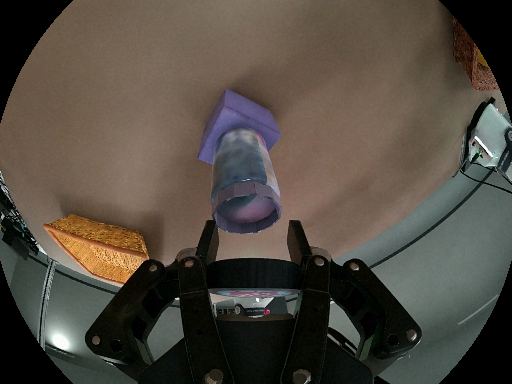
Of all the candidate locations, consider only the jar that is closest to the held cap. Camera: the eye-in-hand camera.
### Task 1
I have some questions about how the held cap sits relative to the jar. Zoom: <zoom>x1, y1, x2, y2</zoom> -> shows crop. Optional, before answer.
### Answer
<zoom>170, 180, 330, 340</zoom>
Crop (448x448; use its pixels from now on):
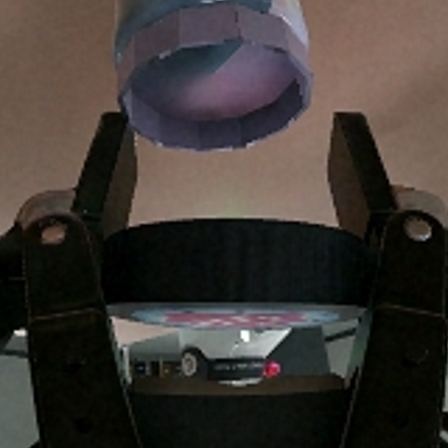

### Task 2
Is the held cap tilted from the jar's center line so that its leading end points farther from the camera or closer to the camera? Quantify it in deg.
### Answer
4 deg closer

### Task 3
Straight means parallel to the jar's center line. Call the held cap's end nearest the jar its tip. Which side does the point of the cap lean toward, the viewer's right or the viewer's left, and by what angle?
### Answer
The viewer's right, 7°

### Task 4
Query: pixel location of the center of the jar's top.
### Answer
(217, 103)

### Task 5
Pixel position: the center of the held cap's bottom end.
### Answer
(235, 254)

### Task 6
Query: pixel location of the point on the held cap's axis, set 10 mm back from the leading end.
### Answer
(234, 303)

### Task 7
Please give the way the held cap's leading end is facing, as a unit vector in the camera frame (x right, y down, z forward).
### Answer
[0.00, -0.79, 0.61]

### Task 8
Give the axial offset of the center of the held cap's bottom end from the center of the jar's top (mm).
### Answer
35

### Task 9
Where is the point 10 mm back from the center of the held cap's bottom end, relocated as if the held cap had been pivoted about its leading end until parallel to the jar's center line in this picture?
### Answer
(241, 302)

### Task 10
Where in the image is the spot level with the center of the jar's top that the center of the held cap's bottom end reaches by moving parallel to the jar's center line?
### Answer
(217, 110)
